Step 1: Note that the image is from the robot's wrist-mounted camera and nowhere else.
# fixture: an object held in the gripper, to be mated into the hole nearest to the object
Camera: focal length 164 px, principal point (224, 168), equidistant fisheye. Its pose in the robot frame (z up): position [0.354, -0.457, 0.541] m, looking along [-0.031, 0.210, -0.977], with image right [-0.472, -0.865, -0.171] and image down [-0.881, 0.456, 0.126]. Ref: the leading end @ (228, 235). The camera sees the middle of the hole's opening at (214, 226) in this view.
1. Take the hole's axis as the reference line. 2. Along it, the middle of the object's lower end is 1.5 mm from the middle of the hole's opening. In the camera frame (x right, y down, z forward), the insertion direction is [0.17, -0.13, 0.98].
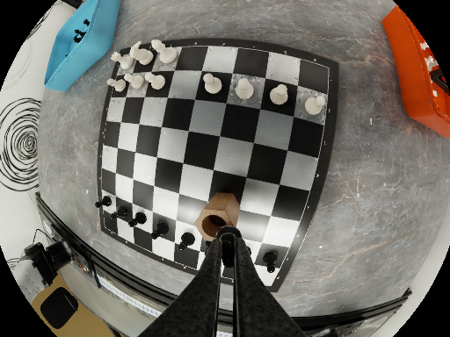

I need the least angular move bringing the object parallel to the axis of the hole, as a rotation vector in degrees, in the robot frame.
[-6, 4, 0]
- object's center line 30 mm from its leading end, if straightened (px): (220, 260)

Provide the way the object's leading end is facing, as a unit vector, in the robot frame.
[0.07, 0.11, -0.99]

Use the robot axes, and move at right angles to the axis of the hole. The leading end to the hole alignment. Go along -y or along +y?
+y
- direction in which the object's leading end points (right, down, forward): [0.04, -0.14, 0.99]
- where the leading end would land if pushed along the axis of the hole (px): (229, 234)

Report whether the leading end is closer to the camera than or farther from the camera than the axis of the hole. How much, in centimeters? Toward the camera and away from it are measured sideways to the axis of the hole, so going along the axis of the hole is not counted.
farther, 0.16 cm
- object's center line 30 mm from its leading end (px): (228, 261)

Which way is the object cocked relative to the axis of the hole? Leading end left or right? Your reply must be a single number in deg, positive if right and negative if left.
-7.4

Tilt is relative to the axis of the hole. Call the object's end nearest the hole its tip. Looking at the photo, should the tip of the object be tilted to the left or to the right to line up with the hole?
To the right.
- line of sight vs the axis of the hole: 30.8°
